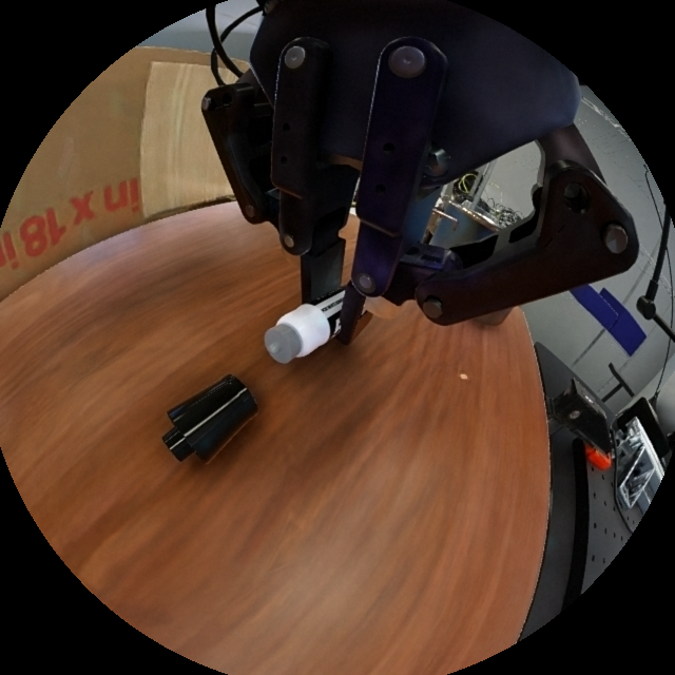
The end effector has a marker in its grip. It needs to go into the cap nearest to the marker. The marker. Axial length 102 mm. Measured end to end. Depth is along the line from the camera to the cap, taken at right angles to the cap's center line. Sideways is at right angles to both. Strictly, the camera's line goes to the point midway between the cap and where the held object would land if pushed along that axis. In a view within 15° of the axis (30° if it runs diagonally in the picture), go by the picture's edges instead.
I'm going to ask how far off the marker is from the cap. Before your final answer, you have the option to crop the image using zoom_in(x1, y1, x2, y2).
zoom_in(170, 260, 370, 460)
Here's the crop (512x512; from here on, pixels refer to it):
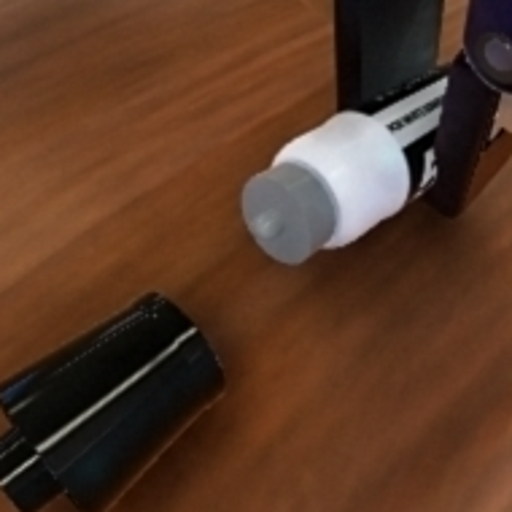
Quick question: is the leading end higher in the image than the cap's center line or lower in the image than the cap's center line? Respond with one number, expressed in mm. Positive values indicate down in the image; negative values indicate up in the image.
-5.6
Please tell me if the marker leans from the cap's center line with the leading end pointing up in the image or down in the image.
Up
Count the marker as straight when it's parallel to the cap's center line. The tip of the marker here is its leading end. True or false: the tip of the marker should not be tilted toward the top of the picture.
True
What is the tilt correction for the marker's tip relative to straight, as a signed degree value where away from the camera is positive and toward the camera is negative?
+4°
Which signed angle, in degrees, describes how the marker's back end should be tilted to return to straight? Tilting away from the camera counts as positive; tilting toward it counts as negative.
-4°
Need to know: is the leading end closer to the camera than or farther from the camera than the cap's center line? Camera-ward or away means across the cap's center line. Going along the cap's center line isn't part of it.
Closer
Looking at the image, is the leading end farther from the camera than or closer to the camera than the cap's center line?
Closer
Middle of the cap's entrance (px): (183, 343)
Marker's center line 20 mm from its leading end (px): (349, 174)
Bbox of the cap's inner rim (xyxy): [147, 295, 223, 390]
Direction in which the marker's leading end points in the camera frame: [-0.53, 0.41, -0.75]
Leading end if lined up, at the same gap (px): (269, 276)
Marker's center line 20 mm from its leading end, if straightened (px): (352, 167)
